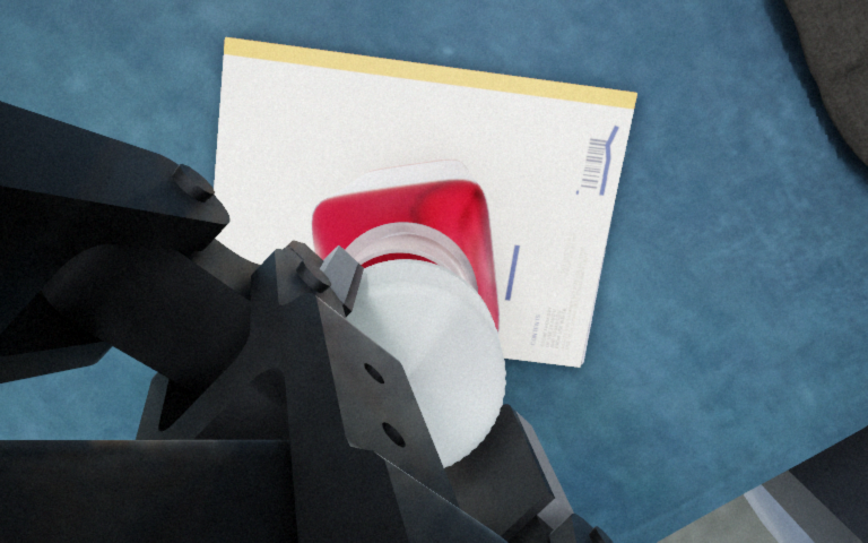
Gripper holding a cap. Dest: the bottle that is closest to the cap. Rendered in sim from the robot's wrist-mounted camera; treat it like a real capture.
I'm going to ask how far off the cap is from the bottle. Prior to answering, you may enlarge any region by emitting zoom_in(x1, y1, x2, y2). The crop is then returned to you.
zoom_in(240, 180, 530, 470)
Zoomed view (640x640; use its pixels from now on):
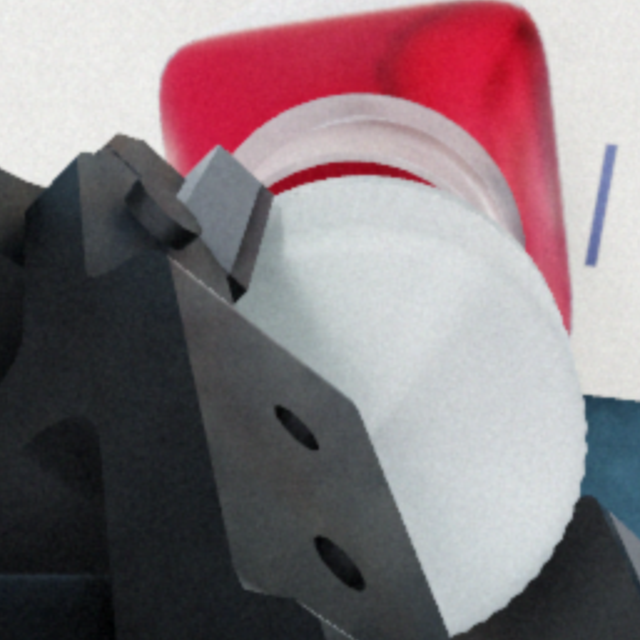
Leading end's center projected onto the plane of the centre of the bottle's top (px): (370, 332)
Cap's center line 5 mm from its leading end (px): (363, 396)
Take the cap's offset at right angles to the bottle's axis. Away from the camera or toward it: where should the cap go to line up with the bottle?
Toward it
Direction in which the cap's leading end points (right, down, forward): [-0.01, -0.24, 0.97]
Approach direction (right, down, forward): [0.00, -0.22, 0.97]
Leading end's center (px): (365, 377)
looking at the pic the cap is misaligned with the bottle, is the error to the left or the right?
to the right
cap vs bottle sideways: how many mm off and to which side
2 mm, right
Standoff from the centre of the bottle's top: 14 mm
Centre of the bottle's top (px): (353, 308)
